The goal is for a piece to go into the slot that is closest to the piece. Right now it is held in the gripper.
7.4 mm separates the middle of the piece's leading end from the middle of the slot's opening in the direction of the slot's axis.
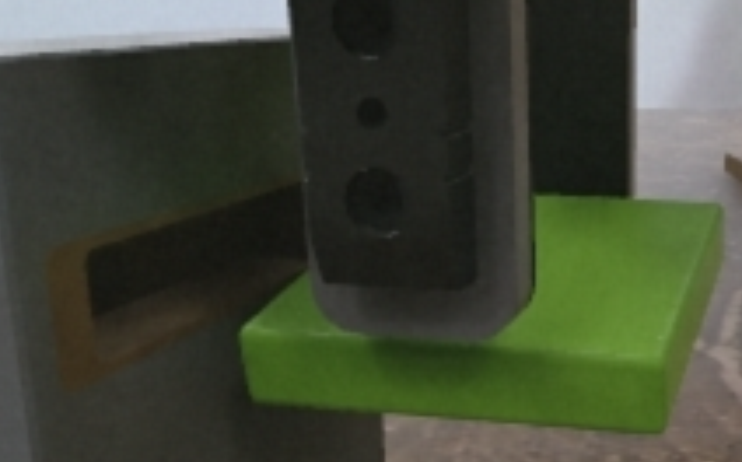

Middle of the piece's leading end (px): (330, 282)
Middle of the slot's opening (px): (225, 256)
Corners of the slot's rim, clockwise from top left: (83, 251), (317, 176), (322, 260), (97, 367)
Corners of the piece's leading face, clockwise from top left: (233, 330), (395, 186), (402, 247), (248, 406)
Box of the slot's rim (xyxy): [83, 176, 322, 367]
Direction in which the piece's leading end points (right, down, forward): [-0.97, -0.07, 0.22]
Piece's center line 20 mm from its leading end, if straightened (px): (475, 293)
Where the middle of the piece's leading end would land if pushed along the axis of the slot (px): (279, 278)
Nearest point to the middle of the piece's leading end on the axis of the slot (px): (280, 260)
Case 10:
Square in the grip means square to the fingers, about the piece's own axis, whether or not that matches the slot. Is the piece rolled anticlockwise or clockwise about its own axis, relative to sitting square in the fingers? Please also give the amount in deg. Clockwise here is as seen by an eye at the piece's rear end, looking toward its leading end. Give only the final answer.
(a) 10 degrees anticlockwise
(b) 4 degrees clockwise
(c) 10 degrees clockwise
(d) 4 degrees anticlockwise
a
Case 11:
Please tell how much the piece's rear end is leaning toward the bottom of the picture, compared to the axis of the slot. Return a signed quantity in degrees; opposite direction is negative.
-1
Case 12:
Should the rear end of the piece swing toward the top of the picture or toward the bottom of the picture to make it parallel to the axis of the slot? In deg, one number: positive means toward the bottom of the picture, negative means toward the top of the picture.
1
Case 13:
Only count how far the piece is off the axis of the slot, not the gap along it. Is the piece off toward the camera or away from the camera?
away from the camera
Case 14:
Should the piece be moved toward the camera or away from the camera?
toward the camera
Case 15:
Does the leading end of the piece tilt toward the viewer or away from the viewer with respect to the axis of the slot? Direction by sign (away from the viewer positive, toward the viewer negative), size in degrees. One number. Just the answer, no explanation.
0
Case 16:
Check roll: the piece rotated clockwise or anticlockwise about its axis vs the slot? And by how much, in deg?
10 degrees anticlockwise
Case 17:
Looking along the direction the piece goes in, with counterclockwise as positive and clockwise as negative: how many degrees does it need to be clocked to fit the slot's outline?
-10°
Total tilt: 1 degree
